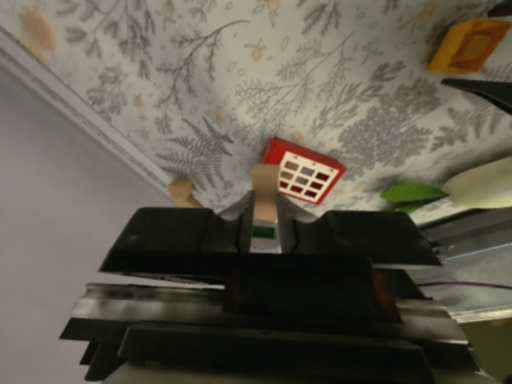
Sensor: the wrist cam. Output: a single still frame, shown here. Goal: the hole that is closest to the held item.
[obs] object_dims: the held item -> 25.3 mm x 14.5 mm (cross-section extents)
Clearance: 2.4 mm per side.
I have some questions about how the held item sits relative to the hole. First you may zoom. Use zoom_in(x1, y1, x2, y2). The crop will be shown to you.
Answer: zoom_in(200, 130, 350, 280)
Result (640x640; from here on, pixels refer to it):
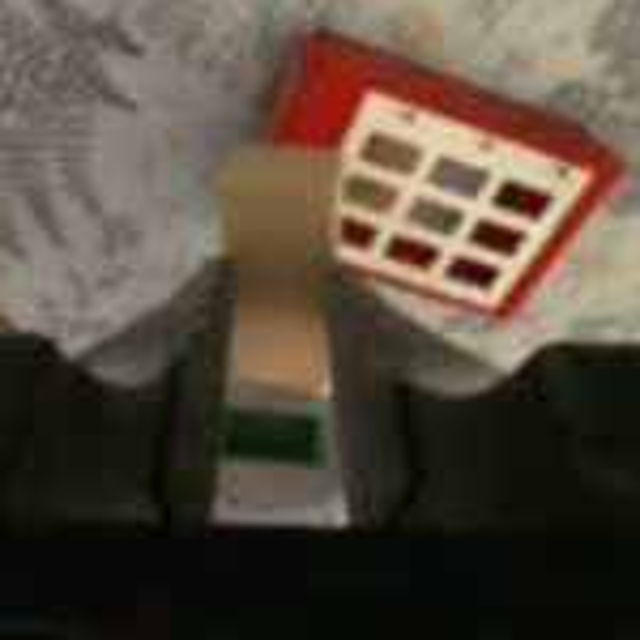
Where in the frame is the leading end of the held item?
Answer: (285, 365)
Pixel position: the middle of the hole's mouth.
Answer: (271, 436)
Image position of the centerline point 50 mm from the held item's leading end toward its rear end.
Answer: (282, 248)
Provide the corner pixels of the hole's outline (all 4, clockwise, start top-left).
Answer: (228, 410), (314, 418), (317, 464), (225, 455)
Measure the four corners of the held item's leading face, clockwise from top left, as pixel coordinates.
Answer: (249, 339), (331, 351), (325, 393), (238, 379)
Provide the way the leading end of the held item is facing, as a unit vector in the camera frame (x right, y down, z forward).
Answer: [0.07, 0.67, 0.74]
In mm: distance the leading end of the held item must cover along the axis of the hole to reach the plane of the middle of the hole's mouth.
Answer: 36.9 mm
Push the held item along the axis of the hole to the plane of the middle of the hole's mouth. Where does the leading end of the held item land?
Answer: (270, 447)
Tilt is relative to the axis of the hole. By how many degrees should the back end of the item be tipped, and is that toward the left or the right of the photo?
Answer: 6.5°, toward the right.
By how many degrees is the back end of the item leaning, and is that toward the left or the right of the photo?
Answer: 6.5°, toward the left.
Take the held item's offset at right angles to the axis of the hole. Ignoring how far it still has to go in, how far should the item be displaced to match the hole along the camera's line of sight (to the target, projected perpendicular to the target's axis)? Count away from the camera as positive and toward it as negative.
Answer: +4.7 mm
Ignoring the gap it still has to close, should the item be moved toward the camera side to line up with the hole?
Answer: No
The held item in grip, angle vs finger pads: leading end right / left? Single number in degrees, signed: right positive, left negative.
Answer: +0.8
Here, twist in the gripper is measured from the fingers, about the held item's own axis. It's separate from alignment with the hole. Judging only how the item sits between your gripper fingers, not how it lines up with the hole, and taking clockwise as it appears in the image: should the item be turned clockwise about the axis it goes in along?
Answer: No
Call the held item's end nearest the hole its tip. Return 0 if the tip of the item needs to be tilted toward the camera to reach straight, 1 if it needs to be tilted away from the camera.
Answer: 0
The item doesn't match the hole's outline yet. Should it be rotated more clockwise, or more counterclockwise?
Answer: It should be rotated more counterclockwise.
